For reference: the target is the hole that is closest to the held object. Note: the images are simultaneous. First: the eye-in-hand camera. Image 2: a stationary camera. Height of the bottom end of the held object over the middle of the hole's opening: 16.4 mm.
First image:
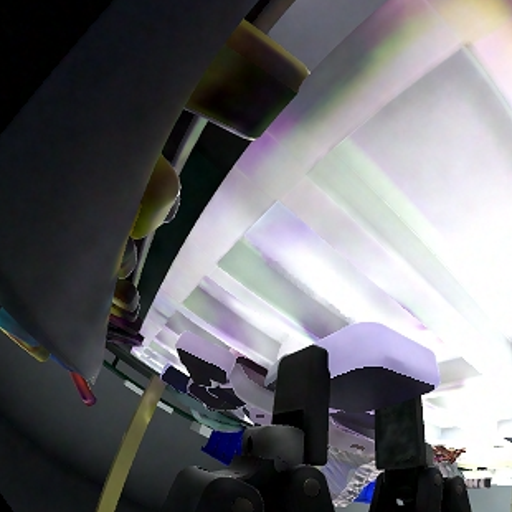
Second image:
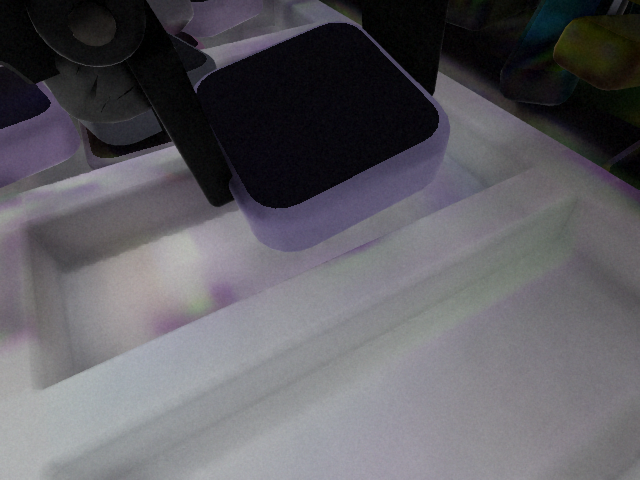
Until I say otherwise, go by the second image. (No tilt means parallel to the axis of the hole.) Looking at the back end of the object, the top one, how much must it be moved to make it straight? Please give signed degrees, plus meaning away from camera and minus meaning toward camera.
+15°
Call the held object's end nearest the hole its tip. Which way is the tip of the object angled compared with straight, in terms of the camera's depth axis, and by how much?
Away from the camera, 15°
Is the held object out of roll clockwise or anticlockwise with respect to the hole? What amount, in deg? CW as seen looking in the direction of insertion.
2° clockwise
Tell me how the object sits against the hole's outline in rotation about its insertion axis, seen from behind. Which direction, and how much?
Clockwise, 2 degrees
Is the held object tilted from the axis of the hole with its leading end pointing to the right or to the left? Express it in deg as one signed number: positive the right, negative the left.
5
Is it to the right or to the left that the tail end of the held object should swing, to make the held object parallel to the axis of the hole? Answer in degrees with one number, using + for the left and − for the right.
-5
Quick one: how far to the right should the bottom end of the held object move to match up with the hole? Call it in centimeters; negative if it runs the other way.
-0.73
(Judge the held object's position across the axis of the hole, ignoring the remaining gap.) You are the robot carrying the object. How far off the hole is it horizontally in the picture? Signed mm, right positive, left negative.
+7.3 mm
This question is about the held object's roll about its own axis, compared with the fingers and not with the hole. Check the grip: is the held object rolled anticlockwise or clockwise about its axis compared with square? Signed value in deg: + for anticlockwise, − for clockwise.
-1
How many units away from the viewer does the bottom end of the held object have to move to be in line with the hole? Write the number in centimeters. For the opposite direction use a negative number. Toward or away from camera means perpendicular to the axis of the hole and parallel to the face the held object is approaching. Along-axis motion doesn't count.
0.32
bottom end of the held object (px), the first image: [360, 357]
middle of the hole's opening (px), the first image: [367, 332]
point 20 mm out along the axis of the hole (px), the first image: [357, 373]
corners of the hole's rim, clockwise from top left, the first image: [276, 199], [485, 377], [410, 390], [216, 261]
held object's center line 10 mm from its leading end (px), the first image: [362, 381]
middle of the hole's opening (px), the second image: [293, 194]
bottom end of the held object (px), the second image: [317, 150]
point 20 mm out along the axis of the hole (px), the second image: [286, 133]
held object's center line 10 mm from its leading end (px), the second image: [313, 121]
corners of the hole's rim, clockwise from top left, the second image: [23, 227], [424, 94], [536, 165], [36, 391]
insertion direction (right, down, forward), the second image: [0.03, 0.68, 0.73]
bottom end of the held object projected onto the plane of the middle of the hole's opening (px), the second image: [319, 200]
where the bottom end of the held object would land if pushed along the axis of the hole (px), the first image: [369, 323]
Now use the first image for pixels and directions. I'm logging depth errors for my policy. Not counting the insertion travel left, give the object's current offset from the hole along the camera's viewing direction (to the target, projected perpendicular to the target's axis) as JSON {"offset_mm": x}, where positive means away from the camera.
{"offset_mm": -8.0}
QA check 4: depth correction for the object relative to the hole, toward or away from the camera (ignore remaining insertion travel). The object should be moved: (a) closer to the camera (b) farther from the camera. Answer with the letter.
b
